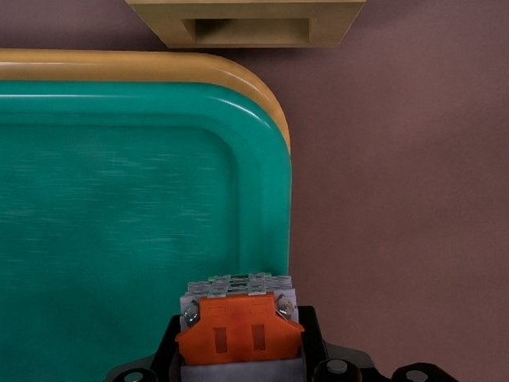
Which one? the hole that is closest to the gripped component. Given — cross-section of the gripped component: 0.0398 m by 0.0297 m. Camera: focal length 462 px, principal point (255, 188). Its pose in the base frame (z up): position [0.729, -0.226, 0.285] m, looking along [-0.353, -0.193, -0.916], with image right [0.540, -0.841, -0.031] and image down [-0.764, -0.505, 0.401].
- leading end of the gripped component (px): (238, 282)
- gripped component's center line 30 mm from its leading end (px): (244, 370)

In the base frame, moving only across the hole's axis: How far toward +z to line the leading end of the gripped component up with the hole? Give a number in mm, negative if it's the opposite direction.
-1.9

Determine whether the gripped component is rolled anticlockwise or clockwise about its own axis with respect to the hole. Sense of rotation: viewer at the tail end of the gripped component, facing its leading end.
clockwise

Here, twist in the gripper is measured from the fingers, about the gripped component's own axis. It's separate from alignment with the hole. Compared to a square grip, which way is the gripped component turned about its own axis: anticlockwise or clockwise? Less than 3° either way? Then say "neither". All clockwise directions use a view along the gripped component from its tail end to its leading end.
neither

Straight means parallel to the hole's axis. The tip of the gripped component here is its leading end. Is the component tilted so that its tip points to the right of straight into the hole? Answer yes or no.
no
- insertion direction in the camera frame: [0.00, -1.00, -0.07]

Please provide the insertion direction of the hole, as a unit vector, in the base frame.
[0.79, 0.52, -0.34]
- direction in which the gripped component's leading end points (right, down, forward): [-0.07, -1.00, -0.06]
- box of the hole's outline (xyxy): [179, 18, 317, 43]

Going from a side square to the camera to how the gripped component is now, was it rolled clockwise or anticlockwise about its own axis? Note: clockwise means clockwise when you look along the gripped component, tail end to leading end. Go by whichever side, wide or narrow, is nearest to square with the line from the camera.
anticlockwise
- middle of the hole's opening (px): (250, 32)

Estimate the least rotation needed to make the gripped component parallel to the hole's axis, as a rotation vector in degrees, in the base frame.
[-1, -1, -4]

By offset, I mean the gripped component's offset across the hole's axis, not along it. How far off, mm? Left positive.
4.0 mm

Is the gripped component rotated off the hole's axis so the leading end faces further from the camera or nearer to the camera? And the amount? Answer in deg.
further, 1°
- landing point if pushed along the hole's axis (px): (238, 30)

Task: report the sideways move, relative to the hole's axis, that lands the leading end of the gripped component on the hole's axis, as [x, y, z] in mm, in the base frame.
[1.6, -3.6, -1.9]
